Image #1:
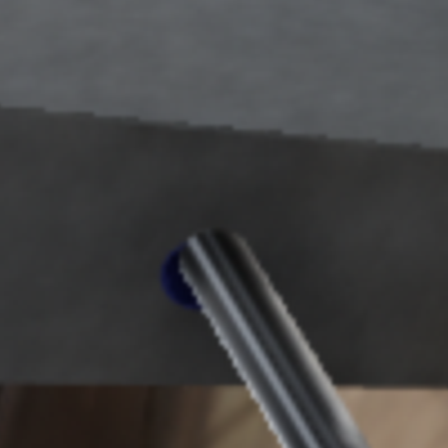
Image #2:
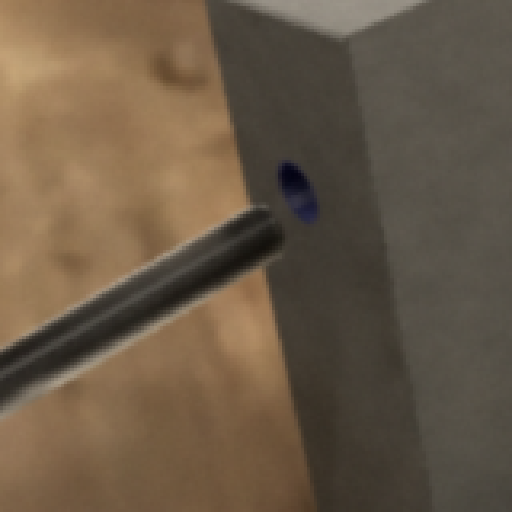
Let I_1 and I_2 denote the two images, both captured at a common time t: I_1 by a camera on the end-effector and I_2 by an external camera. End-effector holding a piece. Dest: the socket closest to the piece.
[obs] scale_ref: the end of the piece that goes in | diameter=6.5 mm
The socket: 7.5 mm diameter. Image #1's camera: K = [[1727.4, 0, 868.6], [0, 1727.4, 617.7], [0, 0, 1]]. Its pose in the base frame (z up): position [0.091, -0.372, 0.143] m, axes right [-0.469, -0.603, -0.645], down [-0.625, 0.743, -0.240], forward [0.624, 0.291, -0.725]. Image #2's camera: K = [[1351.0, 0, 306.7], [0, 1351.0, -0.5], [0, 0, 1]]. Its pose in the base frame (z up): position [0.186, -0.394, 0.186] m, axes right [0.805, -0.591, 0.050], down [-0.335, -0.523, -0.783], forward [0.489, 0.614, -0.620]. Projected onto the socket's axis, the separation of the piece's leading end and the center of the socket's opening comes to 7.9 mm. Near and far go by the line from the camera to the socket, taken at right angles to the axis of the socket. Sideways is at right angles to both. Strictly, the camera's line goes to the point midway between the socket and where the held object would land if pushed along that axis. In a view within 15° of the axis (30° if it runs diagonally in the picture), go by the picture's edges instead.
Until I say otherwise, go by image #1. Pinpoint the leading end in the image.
[209, 250]
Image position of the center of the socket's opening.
[202, 275]
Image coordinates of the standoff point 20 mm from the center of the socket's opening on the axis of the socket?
[249, 379]
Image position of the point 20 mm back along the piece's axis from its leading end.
[287, 381]
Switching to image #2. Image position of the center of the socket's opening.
[297, 192]
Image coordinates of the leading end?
[274, 226]
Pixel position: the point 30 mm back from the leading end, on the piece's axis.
[35, 364]
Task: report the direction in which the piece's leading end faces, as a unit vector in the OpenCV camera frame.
[0.84, -0.44, 0.33]
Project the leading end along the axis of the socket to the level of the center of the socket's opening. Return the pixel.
[329, 197]
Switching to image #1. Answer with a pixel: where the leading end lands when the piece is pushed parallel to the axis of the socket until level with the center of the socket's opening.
[191, 212]
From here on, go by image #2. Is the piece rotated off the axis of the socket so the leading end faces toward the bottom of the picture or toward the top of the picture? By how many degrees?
Up, 3°
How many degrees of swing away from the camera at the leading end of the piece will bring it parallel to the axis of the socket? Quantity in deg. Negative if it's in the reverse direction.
11
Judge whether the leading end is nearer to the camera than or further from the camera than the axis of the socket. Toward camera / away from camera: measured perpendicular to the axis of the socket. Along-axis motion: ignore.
Nearer
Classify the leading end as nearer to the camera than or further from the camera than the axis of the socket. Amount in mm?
Nearer, 7 mm
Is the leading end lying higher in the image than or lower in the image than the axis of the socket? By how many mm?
Lower, 2 mm
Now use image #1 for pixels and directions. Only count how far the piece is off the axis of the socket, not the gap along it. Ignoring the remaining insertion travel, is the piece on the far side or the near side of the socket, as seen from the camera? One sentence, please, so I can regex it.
It is on the near side.
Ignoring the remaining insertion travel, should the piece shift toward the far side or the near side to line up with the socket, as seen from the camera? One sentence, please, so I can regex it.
It should shift toward the far side.
